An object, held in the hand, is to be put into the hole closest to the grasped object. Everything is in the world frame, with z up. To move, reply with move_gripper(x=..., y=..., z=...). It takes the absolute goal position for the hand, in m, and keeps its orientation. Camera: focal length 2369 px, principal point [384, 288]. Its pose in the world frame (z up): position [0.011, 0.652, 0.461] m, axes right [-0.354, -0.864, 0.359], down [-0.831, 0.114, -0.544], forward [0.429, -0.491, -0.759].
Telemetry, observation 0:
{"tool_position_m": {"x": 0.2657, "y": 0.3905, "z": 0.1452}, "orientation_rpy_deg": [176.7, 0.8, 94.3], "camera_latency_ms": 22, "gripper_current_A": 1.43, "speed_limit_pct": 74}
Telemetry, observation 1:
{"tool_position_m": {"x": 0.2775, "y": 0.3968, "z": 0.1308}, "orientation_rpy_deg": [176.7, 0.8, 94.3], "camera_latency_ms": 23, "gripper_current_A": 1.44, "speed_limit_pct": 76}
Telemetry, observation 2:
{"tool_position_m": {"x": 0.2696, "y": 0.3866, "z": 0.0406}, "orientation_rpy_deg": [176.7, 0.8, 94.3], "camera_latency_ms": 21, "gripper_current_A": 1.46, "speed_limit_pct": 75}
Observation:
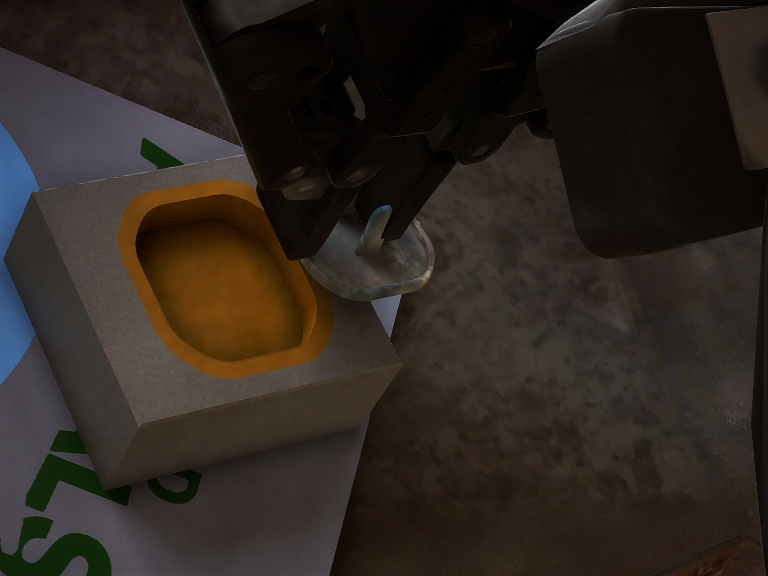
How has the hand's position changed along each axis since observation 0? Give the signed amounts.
{"x": 0.0039, "y": -0.0039, "z": -0.1046}
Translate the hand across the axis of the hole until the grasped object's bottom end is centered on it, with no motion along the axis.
move_gripper(x=0.2694, y=0.4163, z=0.0406)
